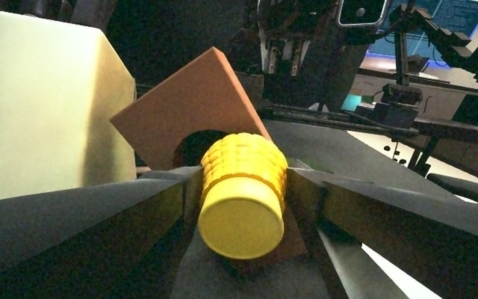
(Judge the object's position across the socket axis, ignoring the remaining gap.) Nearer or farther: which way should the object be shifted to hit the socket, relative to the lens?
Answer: Farther
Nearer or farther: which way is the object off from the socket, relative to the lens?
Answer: Nearer
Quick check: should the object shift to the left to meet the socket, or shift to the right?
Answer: It should shift to the left.
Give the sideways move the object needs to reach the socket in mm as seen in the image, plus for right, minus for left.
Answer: -15.1 mm
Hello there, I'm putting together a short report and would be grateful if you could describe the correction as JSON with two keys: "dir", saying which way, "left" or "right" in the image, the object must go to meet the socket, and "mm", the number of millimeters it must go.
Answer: {"dir": "left", "mm": 15.1}
